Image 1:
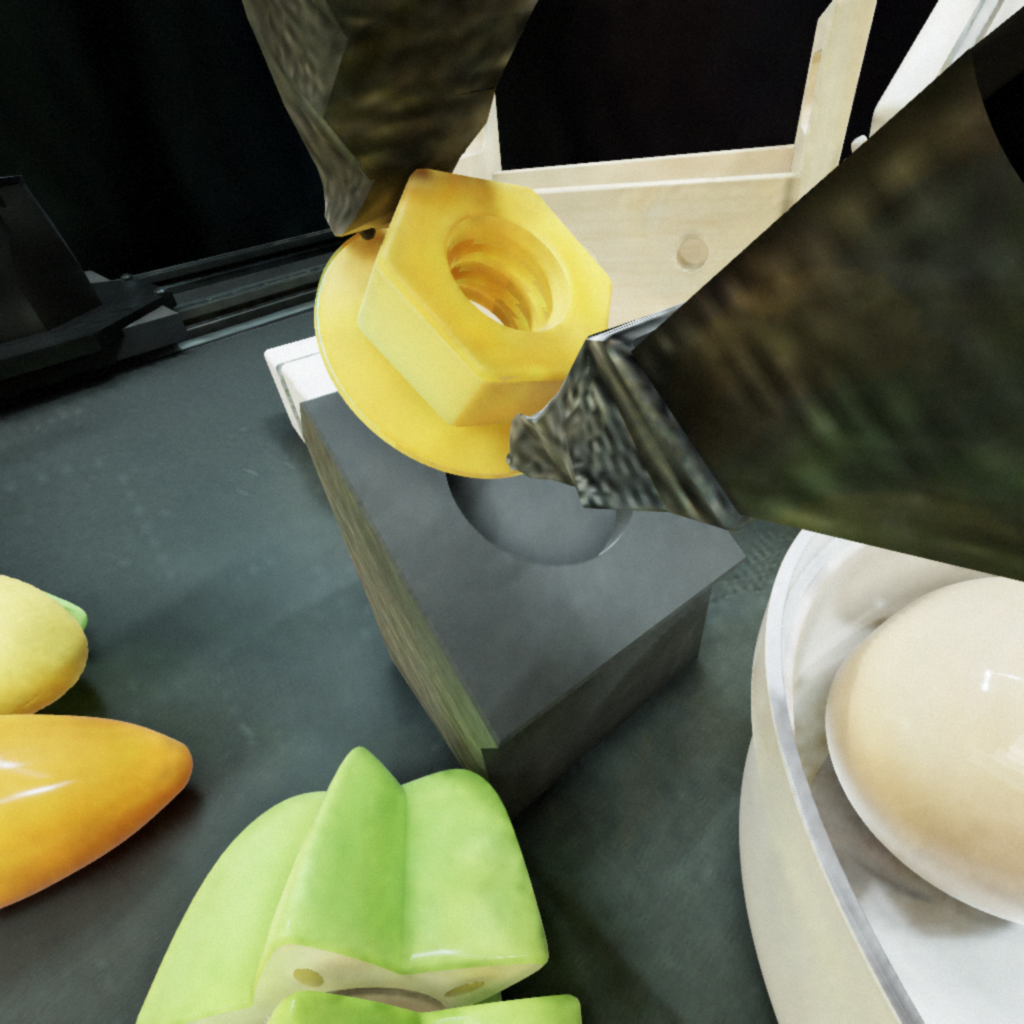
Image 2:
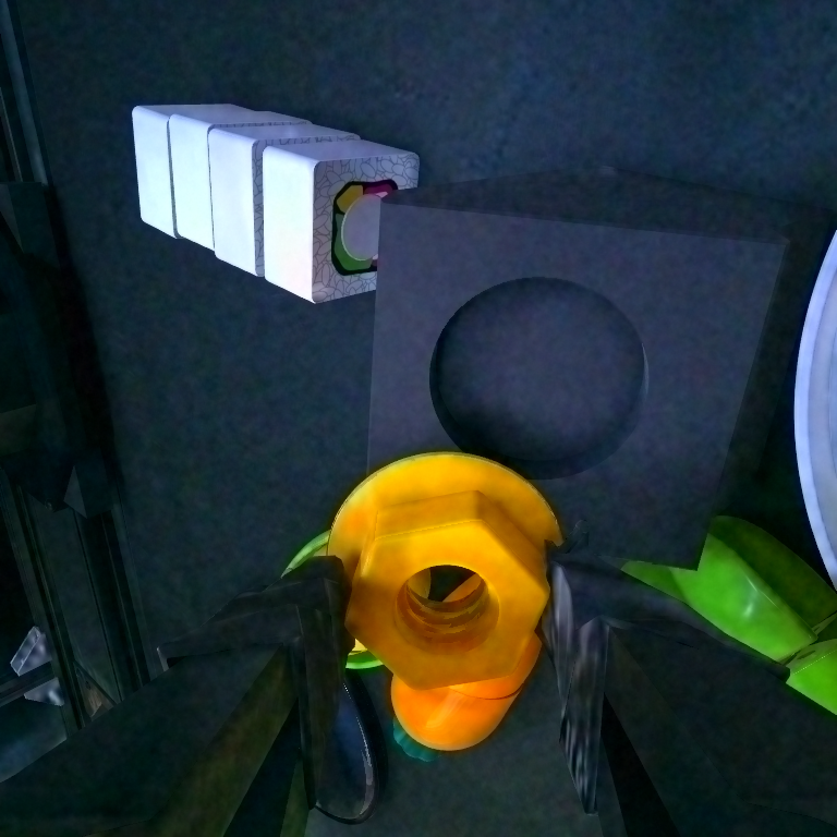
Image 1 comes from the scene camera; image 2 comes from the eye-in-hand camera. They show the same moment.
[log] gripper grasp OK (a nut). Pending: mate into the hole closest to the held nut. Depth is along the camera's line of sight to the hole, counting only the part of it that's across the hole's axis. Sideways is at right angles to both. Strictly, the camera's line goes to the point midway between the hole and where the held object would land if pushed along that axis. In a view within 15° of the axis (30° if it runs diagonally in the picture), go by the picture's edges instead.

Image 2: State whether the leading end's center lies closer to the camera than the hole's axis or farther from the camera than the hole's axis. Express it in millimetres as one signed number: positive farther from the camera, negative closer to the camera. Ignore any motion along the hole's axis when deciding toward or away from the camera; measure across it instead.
18.4
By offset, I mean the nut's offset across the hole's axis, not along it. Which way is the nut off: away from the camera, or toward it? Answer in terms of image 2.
away
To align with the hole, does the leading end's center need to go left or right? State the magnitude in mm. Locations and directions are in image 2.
9.5 mm right
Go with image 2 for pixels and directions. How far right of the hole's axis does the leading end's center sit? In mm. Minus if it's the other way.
-9.5
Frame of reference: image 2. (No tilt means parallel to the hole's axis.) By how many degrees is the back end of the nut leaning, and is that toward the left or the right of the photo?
8°, toward the right.
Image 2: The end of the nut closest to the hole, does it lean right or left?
It leans left.
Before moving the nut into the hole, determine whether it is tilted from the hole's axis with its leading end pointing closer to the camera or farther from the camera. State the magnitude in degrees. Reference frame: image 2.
6 degrees farther
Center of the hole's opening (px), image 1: [544, 468]
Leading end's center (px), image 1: [466, 345]
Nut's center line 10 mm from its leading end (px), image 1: [501, 289]
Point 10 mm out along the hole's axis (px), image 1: [566, 439]
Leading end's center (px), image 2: [444, 561]
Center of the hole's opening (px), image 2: [536, 384]
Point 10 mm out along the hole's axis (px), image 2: [534, 407]
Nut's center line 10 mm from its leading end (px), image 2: [446, 600]
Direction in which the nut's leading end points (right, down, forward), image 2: [0.02, -0.33, 0.94]
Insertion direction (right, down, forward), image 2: [0.17, -0.40, 0.90]
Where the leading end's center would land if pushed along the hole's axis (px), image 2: [466, 470]
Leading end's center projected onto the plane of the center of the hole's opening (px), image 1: [429, 460]
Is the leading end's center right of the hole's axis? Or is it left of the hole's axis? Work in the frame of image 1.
Left
